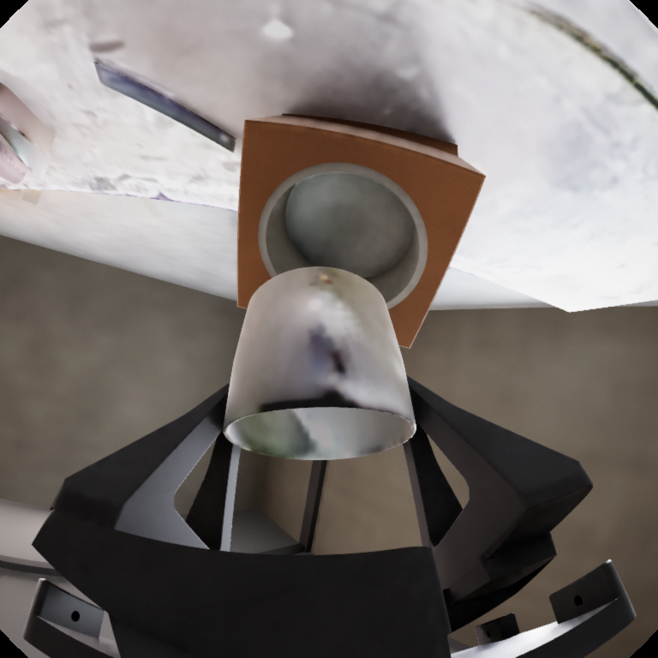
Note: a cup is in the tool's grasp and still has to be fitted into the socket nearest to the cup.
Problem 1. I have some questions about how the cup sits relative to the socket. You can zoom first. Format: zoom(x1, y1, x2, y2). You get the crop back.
zoom(20, 120, 430, 530)
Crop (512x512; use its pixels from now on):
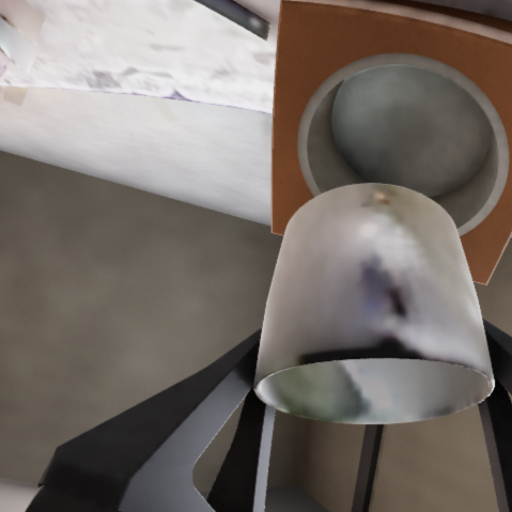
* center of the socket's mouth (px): [401, 161]
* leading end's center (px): [372, 244]
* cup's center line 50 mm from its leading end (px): [375, 391]
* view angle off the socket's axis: 26.7°
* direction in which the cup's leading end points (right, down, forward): [-0.04, -0.81, 0.59]
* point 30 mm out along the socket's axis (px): [388, 207]
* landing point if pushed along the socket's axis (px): [381, 212]
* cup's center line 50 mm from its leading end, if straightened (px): [335, 370]
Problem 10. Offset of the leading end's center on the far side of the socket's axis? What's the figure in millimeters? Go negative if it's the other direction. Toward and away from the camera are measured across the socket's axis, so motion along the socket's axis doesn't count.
22.9
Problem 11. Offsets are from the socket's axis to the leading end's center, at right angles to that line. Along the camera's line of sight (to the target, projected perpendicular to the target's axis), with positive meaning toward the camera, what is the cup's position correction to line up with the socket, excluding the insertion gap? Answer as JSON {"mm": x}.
{"mm": 22.9}
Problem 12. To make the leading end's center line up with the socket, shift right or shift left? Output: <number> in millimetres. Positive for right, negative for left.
1.6
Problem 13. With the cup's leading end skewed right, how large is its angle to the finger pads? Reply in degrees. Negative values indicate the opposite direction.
0.3
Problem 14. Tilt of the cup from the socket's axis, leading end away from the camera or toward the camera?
toward
